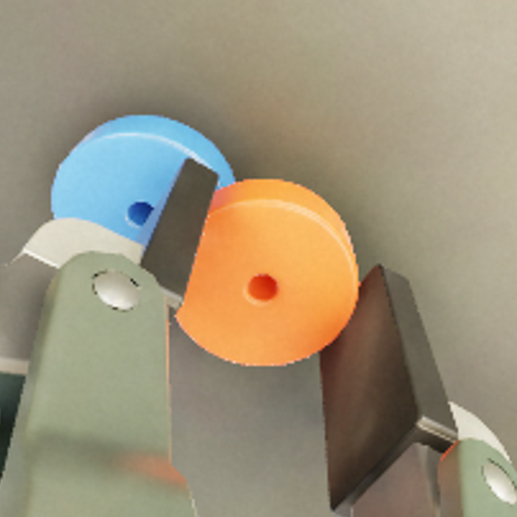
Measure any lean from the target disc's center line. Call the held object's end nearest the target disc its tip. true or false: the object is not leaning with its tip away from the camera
false
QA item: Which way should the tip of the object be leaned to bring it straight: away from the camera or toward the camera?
The tip should be leaned 3° toward the camera.
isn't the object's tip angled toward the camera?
no
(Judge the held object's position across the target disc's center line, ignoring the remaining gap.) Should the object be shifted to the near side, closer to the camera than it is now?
Yes
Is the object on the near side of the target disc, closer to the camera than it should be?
No
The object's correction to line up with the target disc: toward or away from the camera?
Toward
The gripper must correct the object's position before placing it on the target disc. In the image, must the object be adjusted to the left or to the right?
To the left
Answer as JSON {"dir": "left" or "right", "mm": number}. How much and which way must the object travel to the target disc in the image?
{"dir": "left", "mm": 25}
